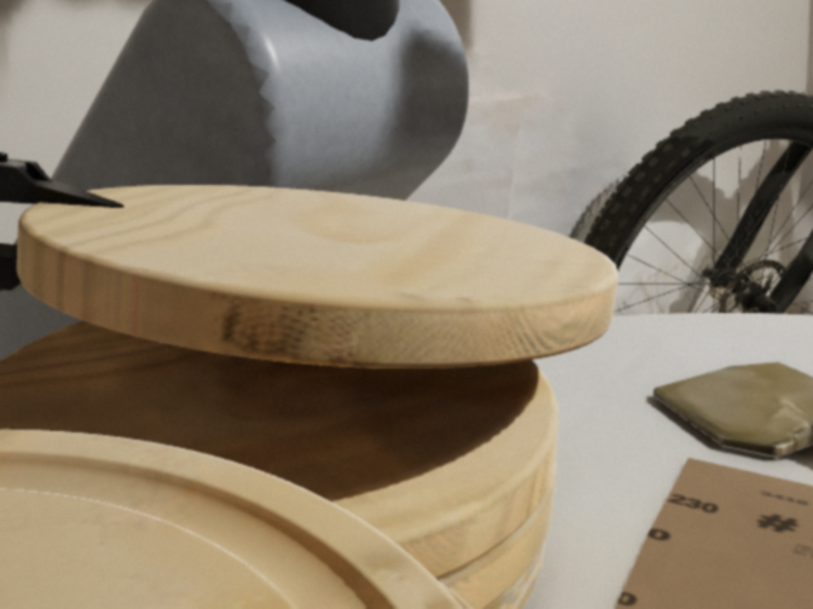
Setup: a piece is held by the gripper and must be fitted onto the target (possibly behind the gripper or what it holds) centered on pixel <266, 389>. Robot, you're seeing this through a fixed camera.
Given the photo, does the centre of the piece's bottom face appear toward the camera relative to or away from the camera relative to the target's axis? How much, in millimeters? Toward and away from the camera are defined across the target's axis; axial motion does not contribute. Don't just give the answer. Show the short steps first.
Bottom at (325, 283), target at (266, 389)
Gap along the axis ≈ 33.2 mm
Pushed straight on, it lands at (325, 367)
Its miss has a component of 20.0 px away from the camera
Scale that way ≈ 1.19 px/mm
Offset = 20.0 / 1.19 = 16.8 mm
Final answer: away, 16.8 mm
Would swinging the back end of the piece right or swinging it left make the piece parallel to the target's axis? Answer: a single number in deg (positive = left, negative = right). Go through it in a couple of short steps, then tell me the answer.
Bottom at (325, 283)
10 mm back along its center line: (328, 255)
If it were straight, that would be at (325, 256)
The difference has a component of 2.6 px right
At about 2.83 px/mm, that's 2.6 / 2.83 = 0.9 mm
Its back end leans asin(0.9 / 10) = 5° that way, so its bottom points left
Final answer: 5
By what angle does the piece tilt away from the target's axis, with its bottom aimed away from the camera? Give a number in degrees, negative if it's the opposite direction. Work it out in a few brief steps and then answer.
If it were straight, the piece would be seen about 70° from end-on
It's seen about 77° from end-on
Its back end leans 77 - 70 = 7° away from the camera, so its bottom points toward the camera
Final answer: -7
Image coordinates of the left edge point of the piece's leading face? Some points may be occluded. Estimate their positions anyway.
(26, 260)
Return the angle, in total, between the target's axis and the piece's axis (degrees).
9°
